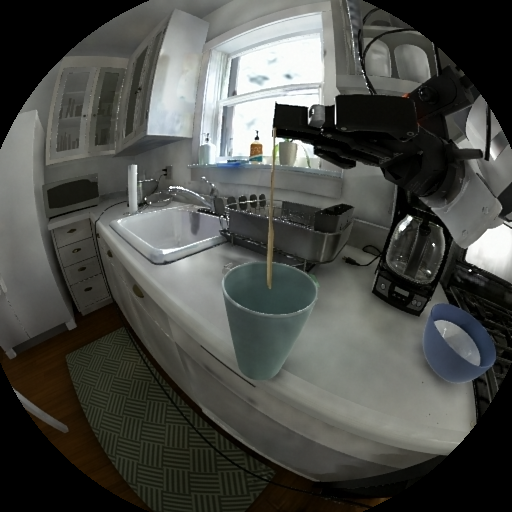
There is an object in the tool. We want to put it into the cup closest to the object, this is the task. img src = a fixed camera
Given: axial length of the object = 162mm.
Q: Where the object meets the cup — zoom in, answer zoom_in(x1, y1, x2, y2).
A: zoom_in(160, 160, 360, 360)
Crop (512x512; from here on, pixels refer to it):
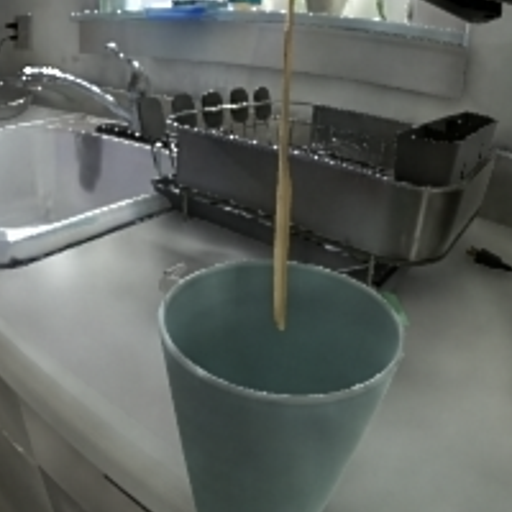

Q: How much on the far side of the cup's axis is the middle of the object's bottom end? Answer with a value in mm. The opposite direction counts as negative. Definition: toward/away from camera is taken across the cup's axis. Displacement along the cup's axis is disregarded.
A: -9.0

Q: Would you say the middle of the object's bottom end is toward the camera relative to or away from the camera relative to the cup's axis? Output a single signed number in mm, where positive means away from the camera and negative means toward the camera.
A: -9.0

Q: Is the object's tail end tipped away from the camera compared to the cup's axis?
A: yes

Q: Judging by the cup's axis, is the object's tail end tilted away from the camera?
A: yes

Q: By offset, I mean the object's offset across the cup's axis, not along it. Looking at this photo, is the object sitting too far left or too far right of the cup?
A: It's sitting too far left.

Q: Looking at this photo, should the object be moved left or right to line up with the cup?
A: It should be moved right.

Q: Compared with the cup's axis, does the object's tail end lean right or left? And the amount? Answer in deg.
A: left, 3.3°

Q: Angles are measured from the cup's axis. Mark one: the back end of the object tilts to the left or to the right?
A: left

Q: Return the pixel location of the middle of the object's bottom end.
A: (278, 316)

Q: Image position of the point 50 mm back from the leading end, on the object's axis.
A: (286, 164)

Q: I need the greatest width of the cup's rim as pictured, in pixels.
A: 237 px

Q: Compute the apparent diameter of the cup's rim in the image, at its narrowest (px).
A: 131 px

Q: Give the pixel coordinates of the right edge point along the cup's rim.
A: (399, 327)

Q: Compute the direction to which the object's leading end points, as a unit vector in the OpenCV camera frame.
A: [-0.04, 0.98, 0.20]

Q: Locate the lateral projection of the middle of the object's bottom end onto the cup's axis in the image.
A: (285, 303)

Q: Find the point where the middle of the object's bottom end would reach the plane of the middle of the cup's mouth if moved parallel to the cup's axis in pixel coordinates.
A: (276, 328)

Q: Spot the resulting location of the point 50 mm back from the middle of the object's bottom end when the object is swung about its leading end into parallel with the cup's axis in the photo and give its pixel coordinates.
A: (295, 170)
